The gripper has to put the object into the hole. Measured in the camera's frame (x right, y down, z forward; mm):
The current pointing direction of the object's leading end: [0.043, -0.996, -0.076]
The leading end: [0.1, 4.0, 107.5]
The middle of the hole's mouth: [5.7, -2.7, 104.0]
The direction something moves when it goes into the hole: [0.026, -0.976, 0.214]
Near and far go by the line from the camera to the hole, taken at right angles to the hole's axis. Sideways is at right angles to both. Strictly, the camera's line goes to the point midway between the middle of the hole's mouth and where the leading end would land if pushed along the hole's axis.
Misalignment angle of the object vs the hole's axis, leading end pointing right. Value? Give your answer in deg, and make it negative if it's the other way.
1.4
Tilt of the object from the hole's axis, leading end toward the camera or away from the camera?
toward
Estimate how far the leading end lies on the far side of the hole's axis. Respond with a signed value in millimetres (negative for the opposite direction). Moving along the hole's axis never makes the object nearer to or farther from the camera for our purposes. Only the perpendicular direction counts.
5
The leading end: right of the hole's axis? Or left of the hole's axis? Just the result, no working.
left
